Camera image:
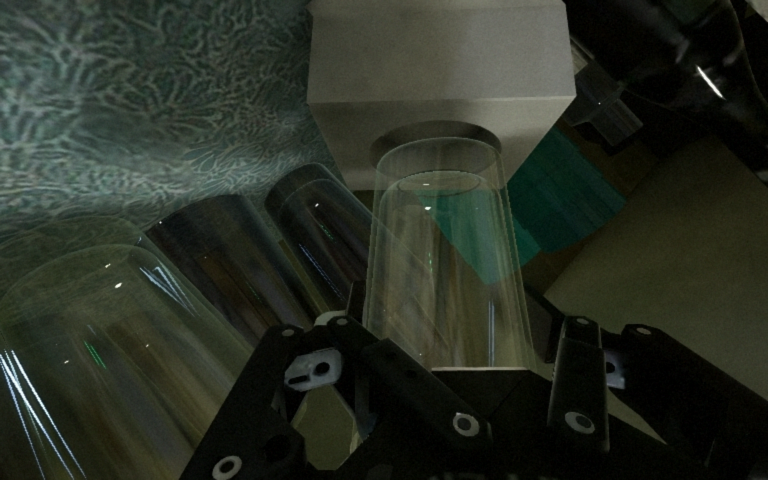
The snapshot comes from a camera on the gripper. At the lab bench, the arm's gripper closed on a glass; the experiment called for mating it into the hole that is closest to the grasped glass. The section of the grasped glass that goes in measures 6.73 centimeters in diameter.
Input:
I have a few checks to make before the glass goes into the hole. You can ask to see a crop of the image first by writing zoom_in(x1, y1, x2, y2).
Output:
zoom_in(260, 20, 660, 420)
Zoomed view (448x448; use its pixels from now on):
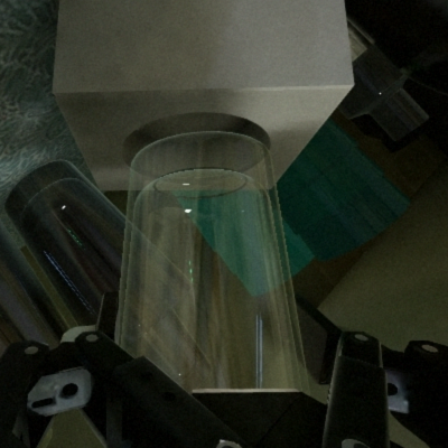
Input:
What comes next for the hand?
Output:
Swing the glass's back end 4 degrees toward the viewer, pivoting on its leading end. Move the glass 2.2 mm to the left. Then push it straight in.
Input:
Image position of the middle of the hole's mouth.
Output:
[193, 154]
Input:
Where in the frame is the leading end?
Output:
[198, 159]
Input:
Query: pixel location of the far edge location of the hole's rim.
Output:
[194, 182]
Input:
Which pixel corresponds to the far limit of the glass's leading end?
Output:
[198, 180]
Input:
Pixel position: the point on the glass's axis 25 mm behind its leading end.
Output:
[200, 211]
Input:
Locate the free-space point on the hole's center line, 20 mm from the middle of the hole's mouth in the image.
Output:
[194, 194]
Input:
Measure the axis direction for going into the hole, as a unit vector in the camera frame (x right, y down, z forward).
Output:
[0.02, -0.98, 0.21]
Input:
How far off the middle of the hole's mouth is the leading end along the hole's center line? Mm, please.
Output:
2.5 mm
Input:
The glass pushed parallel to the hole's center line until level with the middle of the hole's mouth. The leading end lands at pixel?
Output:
[198, 154]
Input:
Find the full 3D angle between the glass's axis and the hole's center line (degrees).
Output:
4
